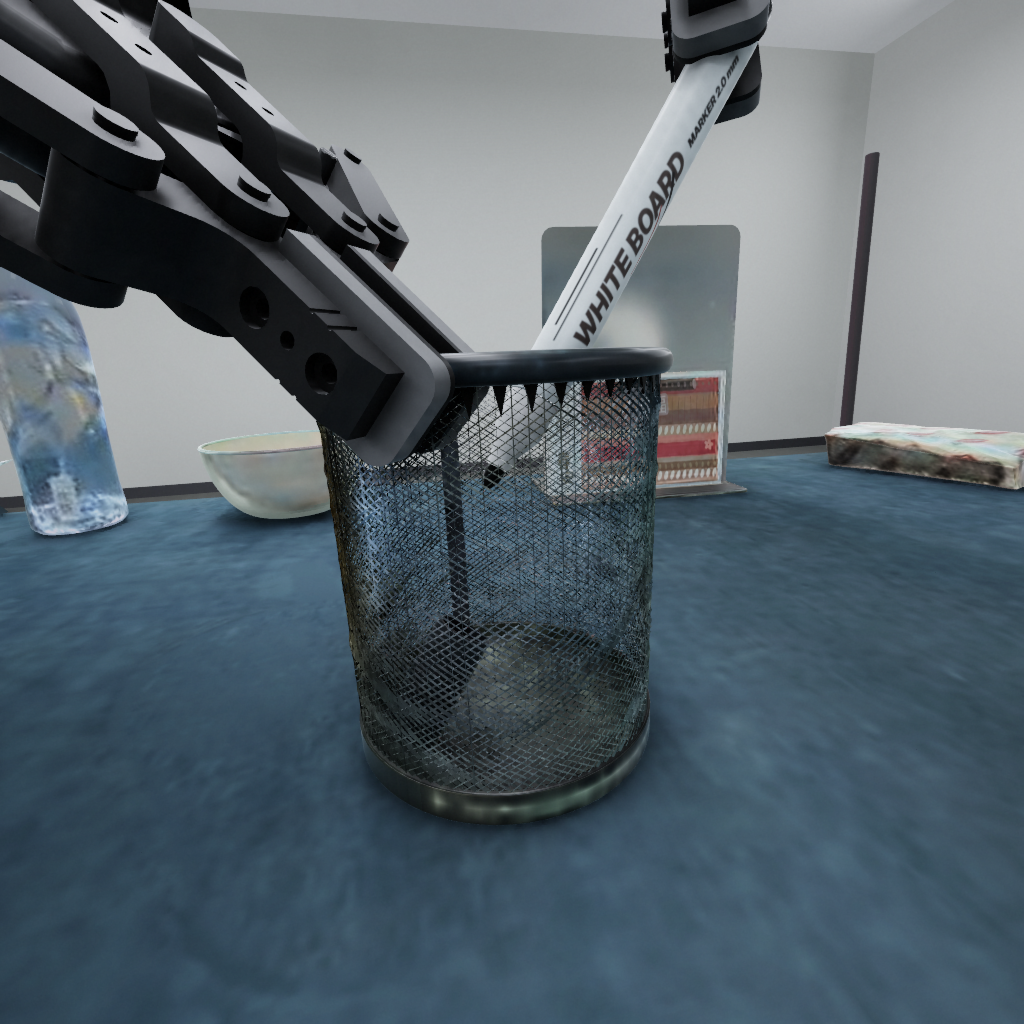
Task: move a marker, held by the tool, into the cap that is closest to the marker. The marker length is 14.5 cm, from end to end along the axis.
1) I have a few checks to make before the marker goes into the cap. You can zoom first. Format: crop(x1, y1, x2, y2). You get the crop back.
crop(240, 370, 560, 690)
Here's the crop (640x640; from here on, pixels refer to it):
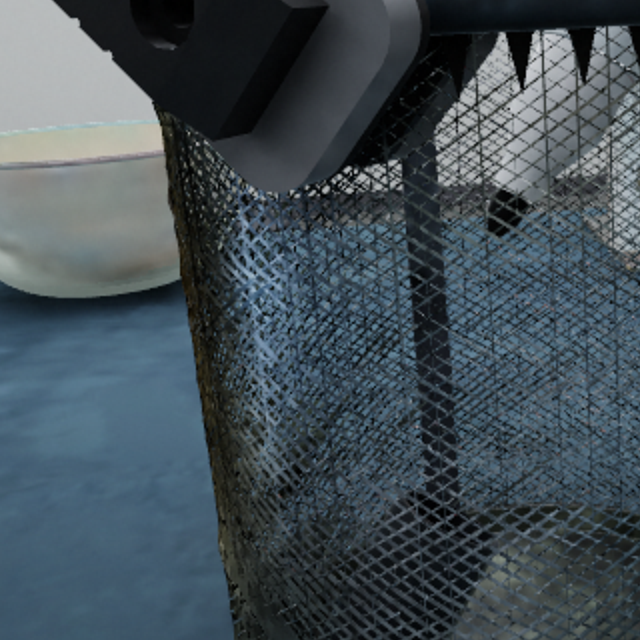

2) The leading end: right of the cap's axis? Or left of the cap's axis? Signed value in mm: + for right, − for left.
-12.3

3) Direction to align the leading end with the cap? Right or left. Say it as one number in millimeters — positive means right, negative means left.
12.3

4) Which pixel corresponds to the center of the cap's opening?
(449, 518)

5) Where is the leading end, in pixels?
(492, 237)

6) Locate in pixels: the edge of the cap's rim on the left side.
(405, 494)

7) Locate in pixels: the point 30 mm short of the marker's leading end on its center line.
(602, 34)

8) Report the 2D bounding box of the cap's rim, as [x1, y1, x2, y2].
[405, 492, 493, 545]

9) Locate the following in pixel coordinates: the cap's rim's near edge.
(445, 530)

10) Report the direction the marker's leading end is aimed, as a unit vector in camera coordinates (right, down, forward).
[-0.48, 0.88, -0.02]

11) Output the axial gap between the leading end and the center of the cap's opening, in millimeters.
34.2 mm

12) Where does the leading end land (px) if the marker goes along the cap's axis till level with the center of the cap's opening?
(367, 469)
